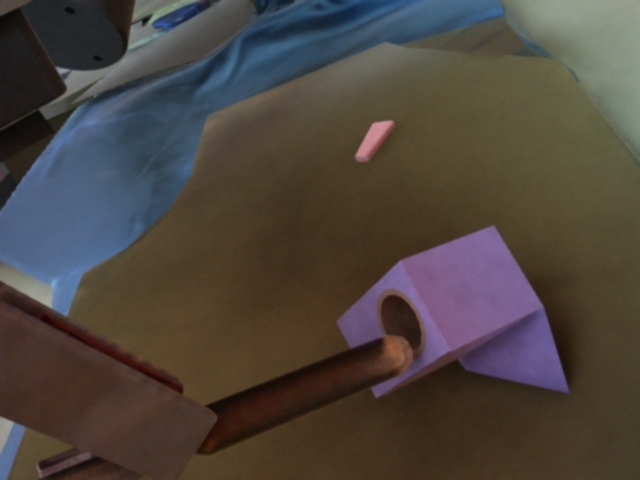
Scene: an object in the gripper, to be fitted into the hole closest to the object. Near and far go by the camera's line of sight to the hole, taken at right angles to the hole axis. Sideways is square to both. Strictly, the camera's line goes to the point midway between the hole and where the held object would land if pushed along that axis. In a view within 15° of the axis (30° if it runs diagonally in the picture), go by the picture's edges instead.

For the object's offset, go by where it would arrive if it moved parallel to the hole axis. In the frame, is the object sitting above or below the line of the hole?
Below

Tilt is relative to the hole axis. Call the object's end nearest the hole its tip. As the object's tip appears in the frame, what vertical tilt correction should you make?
Tip tilted up

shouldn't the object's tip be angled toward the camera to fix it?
no

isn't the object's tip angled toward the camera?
yes

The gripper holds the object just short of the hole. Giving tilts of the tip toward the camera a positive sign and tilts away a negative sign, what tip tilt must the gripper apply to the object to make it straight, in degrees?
-4°

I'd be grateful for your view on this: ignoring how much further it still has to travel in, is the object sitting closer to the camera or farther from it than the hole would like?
closer

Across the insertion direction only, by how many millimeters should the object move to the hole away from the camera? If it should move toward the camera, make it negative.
+1 mm
